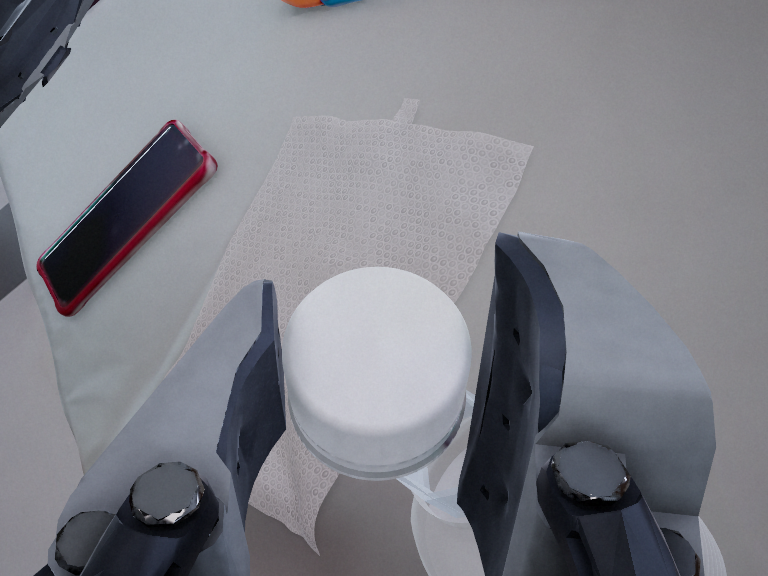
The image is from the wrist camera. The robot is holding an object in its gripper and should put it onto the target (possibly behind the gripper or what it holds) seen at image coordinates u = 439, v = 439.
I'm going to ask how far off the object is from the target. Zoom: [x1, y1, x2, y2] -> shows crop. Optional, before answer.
[150, 160, 550, 560]
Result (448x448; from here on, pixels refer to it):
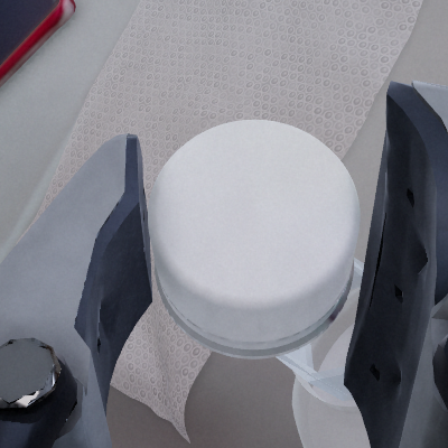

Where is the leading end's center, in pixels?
(254, 261)

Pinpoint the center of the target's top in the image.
(324, 313)

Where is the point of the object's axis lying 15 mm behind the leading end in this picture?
(253, 221)

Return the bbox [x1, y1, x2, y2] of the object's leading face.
[155, 175, 352, 358]

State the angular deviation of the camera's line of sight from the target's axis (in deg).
28

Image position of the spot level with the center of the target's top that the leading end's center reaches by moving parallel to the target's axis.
(325, 313)

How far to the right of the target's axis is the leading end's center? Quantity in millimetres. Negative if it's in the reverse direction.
0

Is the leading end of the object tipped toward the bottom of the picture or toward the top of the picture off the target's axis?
down

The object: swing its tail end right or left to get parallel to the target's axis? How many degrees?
26° left

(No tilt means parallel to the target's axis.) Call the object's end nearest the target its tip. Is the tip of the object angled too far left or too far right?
Too far left

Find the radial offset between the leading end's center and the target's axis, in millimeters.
0
